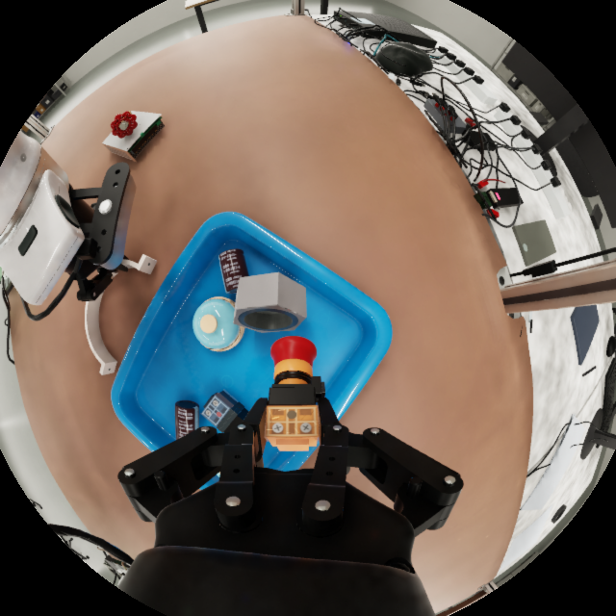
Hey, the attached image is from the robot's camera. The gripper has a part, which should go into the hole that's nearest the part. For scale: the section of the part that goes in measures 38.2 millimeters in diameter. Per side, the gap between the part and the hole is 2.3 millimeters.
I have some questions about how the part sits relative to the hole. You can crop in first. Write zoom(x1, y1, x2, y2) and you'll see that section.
zoom(180, 250, 430, 500)
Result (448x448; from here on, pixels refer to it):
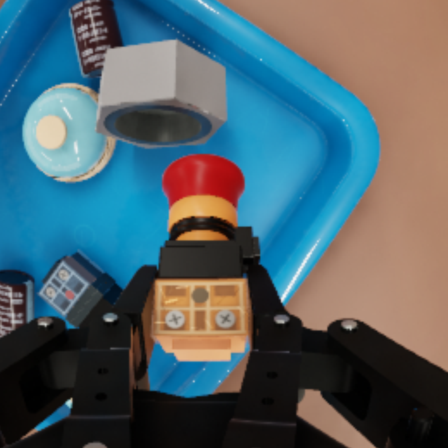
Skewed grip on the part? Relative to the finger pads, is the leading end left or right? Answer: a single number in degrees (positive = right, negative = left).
-1
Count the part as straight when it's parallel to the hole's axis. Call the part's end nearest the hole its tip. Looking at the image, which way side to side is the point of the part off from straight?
Right
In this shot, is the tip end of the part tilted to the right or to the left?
It's tilted to the right.
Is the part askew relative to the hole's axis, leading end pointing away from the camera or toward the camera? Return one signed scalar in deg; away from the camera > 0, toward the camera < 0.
22
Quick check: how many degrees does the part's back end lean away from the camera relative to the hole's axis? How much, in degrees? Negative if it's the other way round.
-22
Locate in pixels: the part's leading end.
(203, 176)
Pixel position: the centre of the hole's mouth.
(157, 127)
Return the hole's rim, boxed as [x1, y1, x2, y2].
[114, 109, 201, 142]
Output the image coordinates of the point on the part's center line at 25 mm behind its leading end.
(203, 222)
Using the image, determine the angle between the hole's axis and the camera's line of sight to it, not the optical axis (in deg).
69
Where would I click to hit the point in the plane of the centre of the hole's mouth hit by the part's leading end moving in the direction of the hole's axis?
(202, 126)
